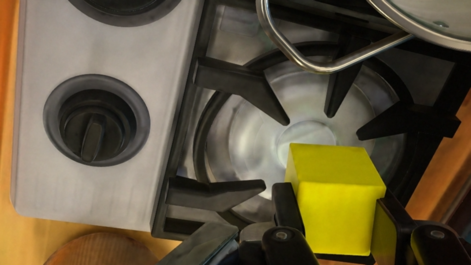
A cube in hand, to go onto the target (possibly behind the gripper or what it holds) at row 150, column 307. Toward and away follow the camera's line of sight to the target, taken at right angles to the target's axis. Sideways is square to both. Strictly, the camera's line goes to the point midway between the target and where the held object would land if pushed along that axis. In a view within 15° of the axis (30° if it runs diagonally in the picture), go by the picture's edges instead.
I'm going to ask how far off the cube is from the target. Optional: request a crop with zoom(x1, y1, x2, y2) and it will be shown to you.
zoom(210, 25, 450, 265)
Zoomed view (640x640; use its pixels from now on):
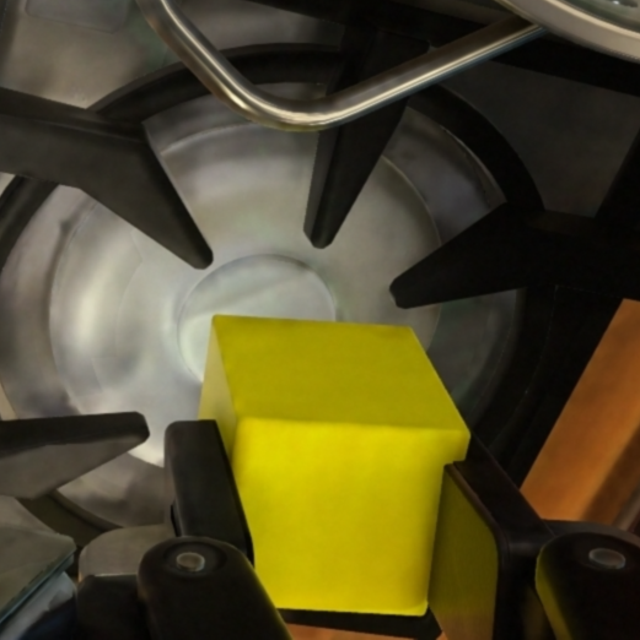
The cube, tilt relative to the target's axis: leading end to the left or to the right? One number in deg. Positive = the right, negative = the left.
4
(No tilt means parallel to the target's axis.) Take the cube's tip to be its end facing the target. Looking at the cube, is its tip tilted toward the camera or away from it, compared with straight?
away
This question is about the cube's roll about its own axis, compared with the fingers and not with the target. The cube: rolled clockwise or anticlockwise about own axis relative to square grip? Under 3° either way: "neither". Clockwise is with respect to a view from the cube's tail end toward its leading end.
Clockwise
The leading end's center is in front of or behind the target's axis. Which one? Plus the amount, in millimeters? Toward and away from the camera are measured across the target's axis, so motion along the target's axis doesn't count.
In front, 19 mm
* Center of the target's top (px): (260, 334)
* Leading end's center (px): (296, 405)
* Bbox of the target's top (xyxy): [185, 267, 335, 398]
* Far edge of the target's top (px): (288, 390)
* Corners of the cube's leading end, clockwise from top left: (211, 312), (411, 324), (375, 491), (188, 480)
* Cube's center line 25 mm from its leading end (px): (329, 503)
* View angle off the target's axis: 35°
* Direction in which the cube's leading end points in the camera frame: [0.00, -0.43, 0.90]
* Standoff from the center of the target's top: 47 mm
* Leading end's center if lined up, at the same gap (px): (338, 489)
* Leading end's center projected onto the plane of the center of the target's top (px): (223, 260)
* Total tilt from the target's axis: 7°
